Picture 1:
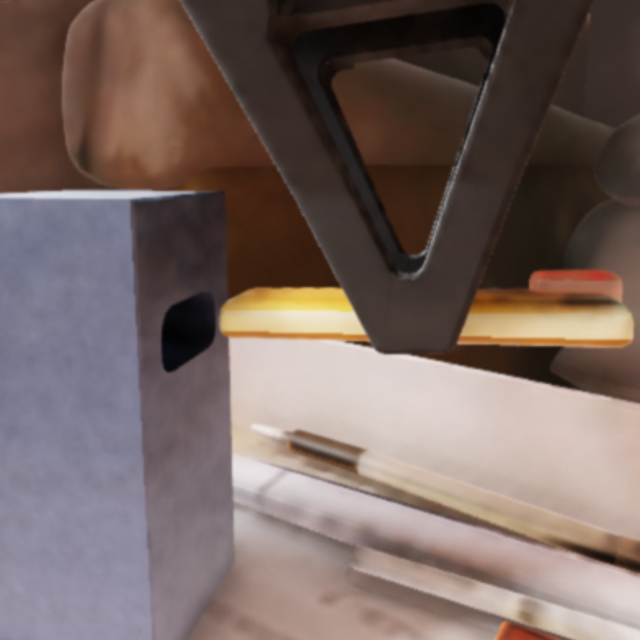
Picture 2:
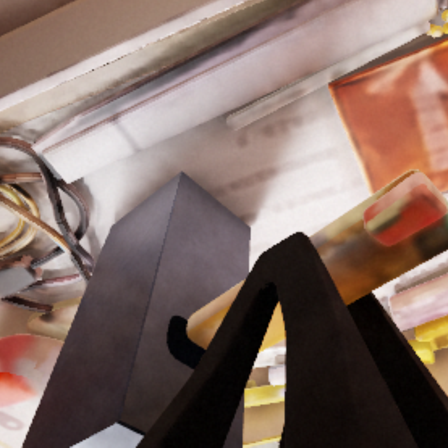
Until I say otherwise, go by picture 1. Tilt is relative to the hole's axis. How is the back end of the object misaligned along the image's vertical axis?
Tilted up
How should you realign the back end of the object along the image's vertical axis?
Tilt it down
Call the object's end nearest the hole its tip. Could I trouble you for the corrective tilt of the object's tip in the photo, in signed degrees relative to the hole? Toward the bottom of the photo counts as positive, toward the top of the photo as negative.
-3.3°
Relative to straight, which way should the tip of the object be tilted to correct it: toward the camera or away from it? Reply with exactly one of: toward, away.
away
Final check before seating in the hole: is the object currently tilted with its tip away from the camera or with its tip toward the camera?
It is tilted with its tip 3.3° toward the camera.
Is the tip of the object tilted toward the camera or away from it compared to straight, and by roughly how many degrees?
Toward the camera, 3.3°
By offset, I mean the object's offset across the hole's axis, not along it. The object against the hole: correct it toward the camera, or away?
toward the camera
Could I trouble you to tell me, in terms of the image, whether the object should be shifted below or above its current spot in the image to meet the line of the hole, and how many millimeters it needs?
Below, 4.2 mm
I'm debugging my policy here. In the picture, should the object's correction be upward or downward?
Downward
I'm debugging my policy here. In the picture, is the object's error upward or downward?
Upward
